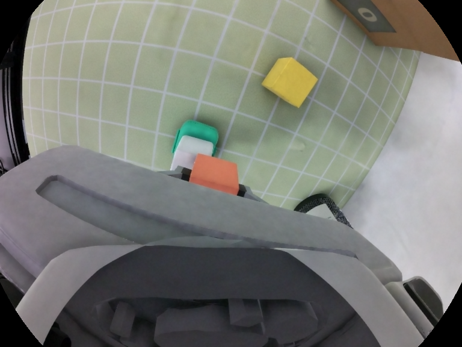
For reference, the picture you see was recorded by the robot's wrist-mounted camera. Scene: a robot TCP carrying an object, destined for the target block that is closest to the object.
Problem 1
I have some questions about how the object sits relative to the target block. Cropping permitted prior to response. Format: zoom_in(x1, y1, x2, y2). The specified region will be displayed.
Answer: zoom_in(110, 90, 280, 260)
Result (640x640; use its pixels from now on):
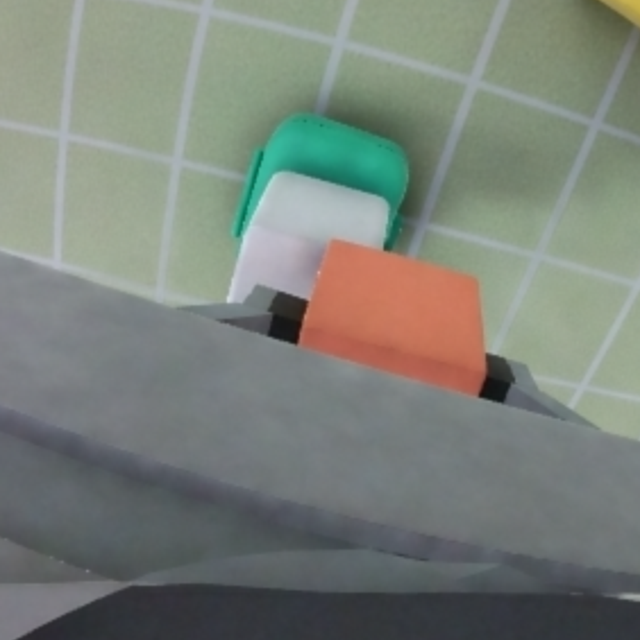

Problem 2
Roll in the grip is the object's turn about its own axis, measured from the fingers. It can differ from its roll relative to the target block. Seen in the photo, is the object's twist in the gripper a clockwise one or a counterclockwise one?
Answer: It's a counterclockwise twist.

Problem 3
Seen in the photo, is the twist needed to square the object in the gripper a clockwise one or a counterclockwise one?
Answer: It's a clockwise twist.

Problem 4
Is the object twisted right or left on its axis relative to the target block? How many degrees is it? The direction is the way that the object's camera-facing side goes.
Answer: Left, 4°

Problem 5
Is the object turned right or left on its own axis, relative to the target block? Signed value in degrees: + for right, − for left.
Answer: -4

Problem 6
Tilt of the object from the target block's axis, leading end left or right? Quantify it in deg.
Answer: Right, 6°

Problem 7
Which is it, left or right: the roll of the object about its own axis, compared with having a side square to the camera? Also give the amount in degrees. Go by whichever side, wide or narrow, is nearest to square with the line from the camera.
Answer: Right, 5°

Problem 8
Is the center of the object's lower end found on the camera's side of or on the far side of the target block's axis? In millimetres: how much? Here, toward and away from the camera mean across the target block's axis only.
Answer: 0 mm

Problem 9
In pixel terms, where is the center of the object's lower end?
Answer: (387, 319)

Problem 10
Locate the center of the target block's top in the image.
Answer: (297, 298)

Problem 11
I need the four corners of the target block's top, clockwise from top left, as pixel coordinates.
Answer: (243, 221), (384, 259), (346, 366), (219, 334)

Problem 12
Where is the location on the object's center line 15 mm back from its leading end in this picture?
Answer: (381, 357)

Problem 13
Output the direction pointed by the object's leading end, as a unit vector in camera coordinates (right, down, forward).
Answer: [0.01, -0.55, 0.84]

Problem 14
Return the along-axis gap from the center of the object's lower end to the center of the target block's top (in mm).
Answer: 4 mm

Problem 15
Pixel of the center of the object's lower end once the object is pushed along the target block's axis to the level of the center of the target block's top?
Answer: (387, 309)

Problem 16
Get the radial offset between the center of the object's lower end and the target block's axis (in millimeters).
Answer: 22 mm
